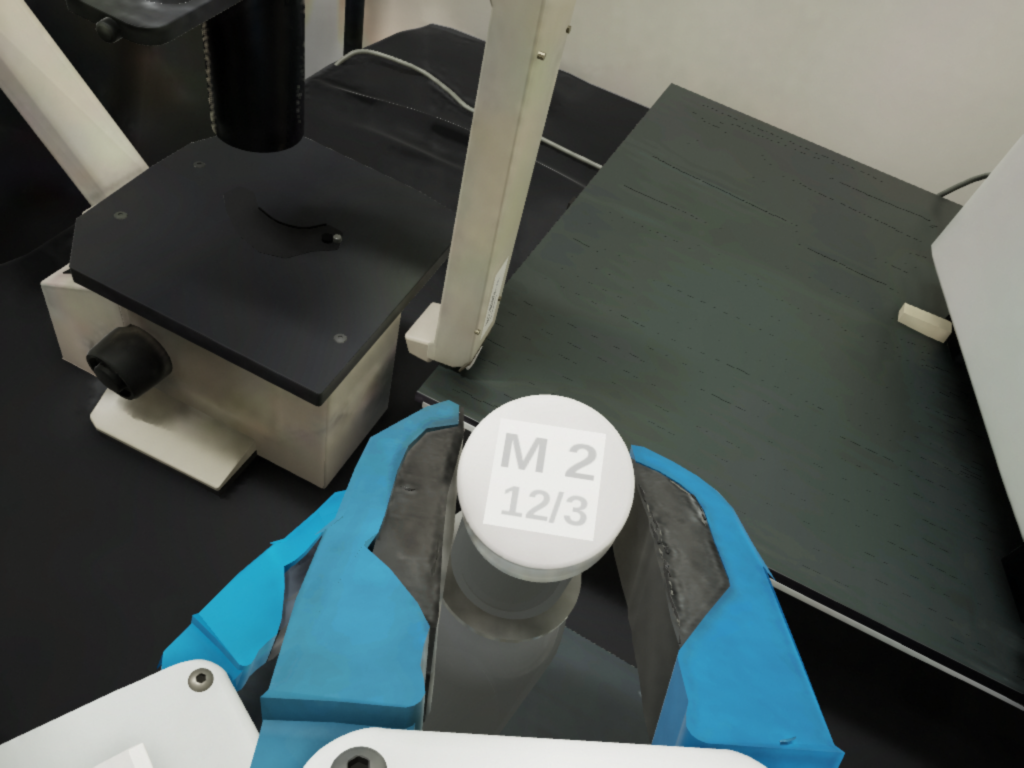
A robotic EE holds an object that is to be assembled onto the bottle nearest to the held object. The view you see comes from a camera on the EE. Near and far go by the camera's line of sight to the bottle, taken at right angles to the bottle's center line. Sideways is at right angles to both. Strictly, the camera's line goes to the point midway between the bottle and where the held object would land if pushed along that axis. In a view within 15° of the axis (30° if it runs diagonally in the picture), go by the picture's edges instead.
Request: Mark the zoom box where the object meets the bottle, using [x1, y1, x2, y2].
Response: [410, 350, 710, 650]
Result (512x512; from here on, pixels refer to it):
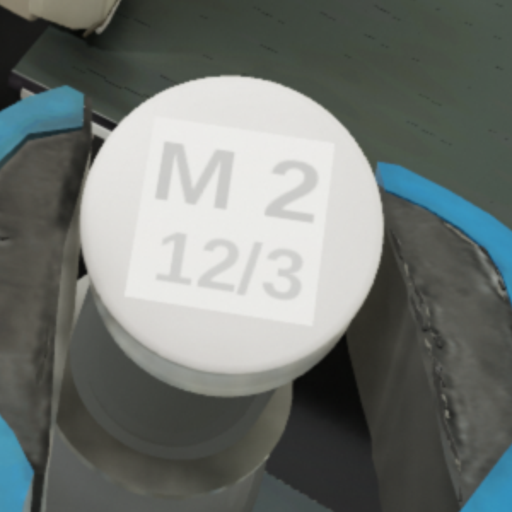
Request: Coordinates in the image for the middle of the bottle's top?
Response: (204, 290)
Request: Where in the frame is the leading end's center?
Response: (225, 254)
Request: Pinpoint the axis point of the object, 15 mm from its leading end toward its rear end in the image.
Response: (228, 235)
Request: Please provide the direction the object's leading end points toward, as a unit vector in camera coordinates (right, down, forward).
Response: [0.01, 0.32, 0.95]
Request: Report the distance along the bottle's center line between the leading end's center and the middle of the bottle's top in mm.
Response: 11.2 mm
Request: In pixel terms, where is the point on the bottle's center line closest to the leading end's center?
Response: (222, 252)
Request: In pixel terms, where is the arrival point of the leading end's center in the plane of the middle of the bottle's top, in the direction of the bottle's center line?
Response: (207, 291)
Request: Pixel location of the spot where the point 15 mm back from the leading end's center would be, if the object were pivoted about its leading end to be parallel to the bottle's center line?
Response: (252, 198)
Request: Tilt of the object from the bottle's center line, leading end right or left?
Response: Right
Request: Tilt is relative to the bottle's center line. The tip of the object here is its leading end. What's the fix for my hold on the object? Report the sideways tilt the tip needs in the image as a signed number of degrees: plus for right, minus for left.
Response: -3°
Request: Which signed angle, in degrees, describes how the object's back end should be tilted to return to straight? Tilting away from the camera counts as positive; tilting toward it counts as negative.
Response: +26°
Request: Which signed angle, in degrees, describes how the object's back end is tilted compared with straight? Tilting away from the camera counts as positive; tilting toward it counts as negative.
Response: -26°
